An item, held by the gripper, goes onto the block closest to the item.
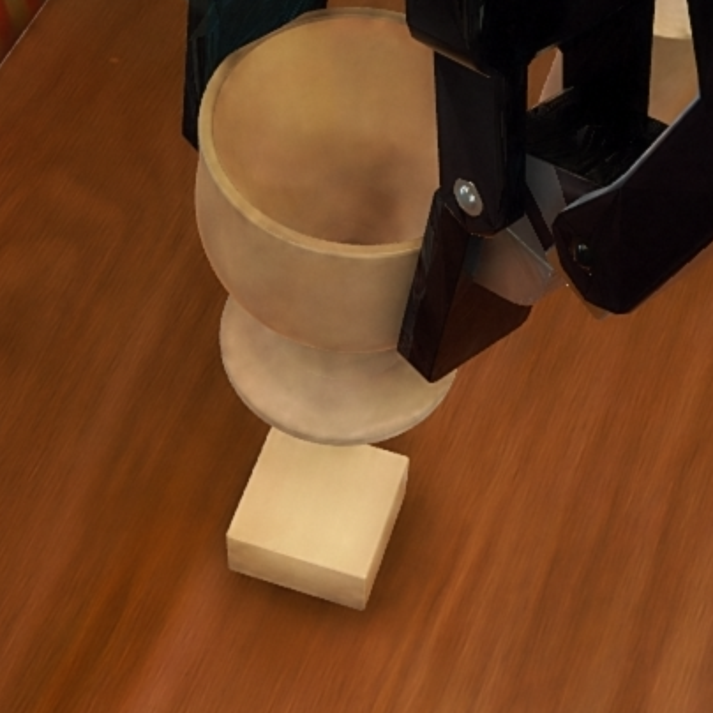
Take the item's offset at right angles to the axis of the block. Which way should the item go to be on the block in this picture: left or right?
left

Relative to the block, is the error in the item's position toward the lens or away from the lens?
Away from the lens
